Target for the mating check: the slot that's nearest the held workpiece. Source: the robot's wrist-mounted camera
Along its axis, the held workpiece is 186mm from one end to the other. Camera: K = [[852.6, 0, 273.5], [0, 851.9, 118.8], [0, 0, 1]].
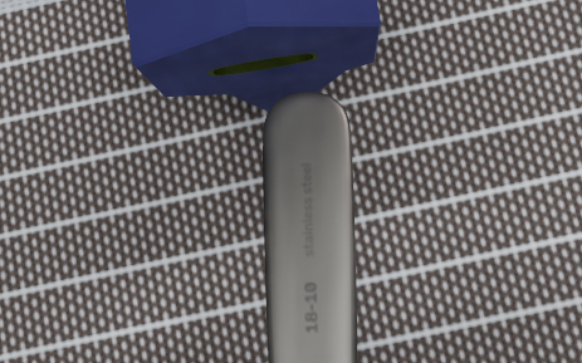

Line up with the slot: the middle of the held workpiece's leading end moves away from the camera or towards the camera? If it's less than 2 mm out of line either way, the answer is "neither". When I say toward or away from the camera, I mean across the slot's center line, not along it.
away
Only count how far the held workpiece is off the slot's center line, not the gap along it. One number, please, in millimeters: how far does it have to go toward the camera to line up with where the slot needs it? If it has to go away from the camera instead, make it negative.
-6 mm
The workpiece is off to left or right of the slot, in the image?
Right
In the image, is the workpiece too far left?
No
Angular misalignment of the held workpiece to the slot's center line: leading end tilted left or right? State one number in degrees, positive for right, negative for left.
7
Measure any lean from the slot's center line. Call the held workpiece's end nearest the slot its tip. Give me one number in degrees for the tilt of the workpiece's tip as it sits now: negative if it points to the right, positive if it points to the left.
-7°
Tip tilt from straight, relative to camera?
14° away from the camera.
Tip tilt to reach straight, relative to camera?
14° toward the camera.
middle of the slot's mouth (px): (263, 64)
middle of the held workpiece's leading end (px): (305, 93)
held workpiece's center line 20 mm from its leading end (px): (308, 216)
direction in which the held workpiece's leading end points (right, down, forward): [-0.01, -0.90, 0.43]
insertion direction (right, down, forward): [-0.15, -0.97, 0.19]
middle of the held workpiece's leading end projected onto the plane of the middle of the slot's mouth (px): (298, 48)
